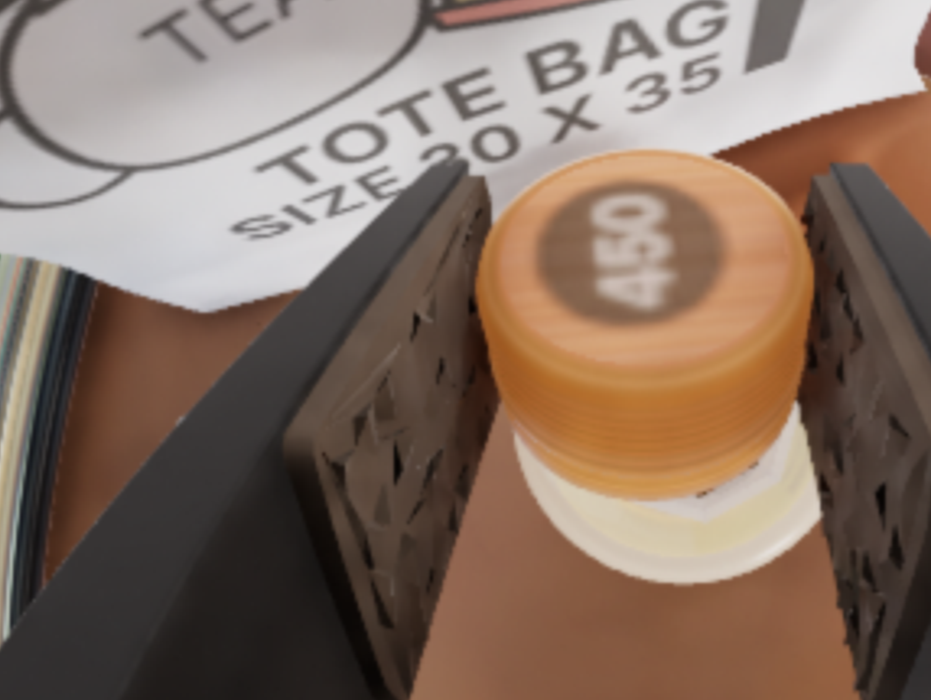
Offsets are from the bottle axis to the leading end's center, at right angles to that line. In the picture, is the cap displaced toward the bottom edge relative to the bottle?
No

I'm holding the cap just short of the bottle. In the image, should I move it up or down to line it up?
down

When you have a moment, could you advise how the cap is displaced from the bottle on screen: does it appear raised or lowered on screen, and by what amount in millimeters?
Raised, 4.7 mm

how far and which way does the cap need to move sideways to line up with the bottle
5.0 mm right

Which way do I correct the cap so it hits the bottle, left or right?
right

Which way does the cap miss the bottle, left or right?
left

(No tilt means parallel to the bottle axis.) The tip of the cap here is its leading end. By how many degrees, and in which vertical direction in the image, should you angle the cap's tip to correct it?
32° up
